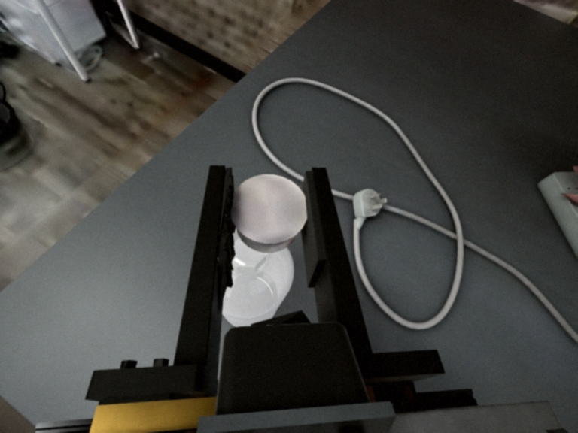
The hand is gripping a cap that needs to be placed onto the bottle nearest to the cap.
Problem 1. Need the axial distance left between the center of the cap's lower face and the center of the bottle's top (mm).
32.1 mm

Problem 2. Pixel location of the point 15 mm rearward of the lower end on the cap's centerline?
[269, 208]

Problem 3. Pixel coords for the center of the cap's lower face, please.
[267, 222]

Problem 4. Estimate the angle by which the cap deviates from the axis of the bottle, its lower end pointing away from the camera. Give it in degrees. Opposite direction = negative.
-1

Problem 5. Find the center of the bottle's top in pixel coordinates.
[246, 246]

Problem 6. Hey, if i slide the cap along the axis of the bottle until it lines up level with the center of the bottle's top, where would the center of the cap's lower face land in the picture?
[265, 244]

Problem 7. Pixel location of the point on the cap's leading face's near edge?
[267, 253]

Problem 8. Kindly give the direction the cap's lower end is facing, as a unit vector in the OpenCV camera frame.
[-0.11, 0.44, 0.89]

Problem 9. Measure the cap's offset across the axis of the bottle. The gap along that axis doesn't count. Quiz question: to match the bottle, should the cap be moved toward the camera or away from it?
Toward it

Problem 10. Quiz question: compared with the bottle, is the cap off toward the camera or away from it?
Away from it

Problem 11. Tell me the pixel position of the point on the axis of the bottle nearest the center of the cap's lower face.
[244, 224]
